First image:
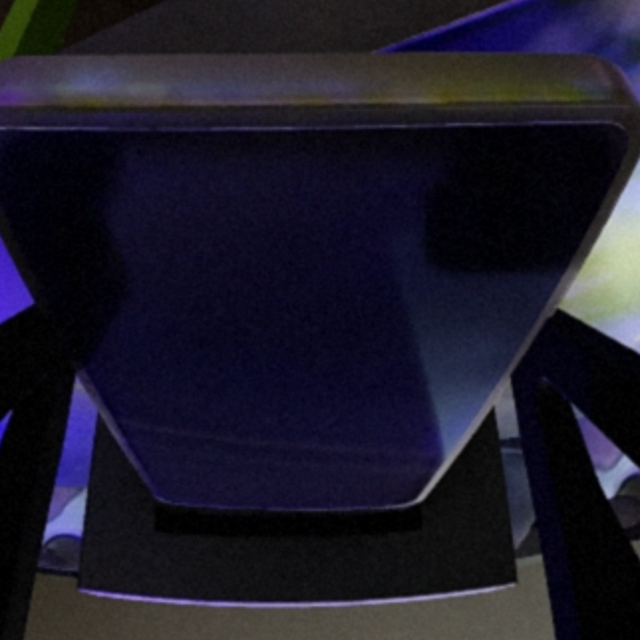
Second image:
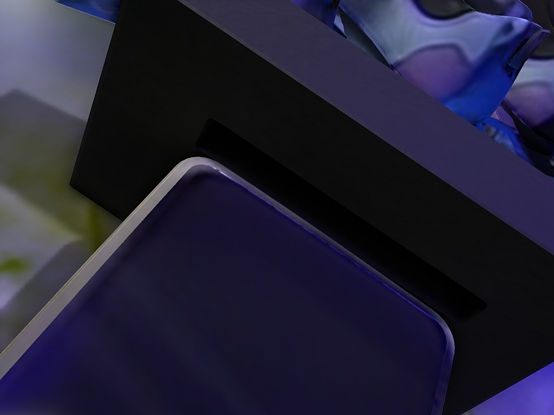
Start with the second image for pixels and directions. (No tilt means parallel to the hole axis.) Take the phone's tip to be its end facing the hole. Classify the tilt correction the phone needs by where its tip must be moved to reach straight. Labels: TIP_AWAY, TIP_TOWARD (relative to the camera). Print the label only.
TIP_AWAY
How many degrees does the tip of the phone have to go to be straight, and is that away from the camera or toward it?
3°, away from the camera
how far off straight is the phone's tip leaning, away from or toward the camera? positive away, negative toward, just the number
-3°
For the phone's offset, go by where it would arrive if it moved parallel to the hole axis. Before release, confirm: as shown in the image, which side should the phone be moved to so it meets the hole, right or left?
Right
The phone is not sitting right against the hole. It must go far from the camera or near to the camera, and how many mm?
Near to the camera, by 7.2 mm.
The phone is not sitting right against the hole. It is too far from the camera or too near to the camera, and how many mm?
Too far from the camera, by 7.2 mm.
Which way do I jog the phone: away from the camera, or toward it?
toward
